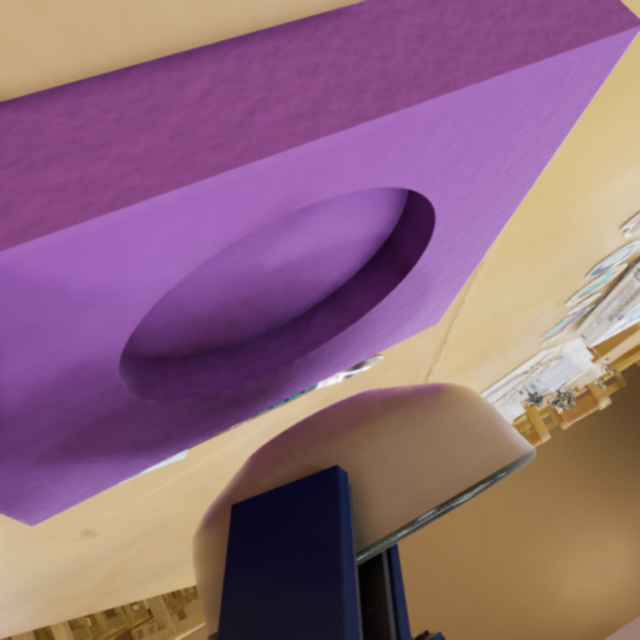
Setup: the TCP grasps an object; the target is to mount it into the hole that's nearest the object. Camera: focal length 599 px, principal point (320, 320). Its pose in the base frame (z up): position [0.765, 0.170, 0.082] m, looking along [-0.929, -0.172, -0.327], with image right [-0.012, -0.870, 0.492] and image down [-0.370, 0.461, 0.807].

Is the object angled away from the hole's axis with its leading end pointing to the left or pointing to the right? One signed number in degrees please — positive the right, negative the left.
1
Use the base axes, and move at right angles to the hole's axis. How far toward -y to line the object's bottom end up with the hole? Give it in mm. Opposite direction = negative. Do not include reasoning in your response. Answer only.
6.6
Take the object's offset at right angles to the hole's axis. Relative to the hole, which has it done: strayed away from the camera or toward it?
away
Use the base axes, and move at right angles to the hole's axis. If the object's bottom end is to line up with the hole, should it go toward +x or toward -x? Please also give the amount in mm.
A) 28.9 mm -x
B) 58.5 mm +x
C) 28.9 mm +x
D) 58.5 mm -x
C
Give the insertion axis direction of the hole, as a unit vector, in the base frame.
[0.00, 0.00, -1.00]
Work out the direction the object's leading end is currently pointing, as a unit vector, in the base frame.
[0.00, -0.03, -1.00]
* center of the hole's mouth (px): (288, 308)
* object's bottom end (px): (316, 430)
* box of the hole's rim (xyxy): [120, 187, 434, 400]
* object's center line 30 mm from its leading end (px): (370, 531)
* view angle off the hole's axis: 68 degrees
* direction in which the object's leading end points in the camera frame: [-0.47, -0.82, 0.33]
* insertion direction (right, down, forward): [-0.49, -0.81, 0.33]
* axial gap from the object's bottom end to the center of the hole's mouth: 24.9 mm
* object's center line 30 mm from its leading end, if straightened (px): (372, 530)
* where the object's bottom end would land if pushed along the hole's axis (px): (274, 356)
